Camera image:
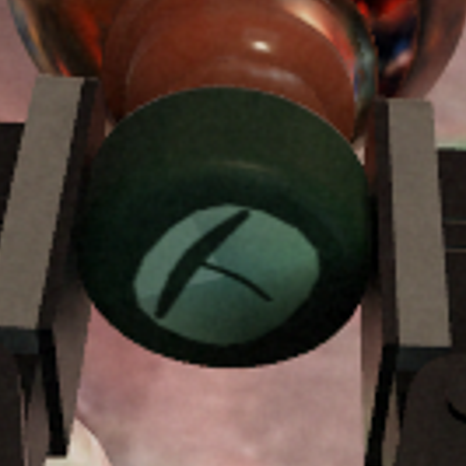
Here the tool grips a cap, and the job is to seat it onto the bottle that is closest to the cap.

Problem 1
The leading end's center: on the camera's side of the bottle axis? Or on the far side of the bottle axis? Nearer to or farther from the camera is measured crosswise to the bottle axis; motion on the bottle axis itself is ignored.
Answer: far side
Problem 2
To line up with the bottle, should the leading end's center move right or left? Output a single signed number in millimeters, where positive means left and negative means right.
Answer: -0.5
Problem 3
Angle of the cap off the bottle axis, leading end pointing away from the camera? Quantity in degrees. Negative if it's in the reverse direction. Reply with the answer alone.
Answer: -2.3
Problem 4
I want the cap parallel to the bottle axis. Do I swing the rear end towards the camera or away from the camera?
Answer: towards
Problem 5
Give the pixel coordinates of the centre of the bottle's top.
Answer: (239,142)
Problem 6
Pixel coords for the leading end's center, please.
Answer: (233,188)
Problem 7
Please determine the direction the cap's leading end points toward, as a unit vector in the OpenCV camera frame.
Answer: [-0.07, -0.63, 0.77]
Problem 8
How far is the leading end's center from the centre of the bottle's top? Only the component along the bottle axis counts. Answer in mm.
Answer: 1.8 mm
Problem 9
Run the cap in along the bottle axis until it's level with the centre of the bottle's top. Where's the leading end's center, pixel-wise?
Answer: (233,179)
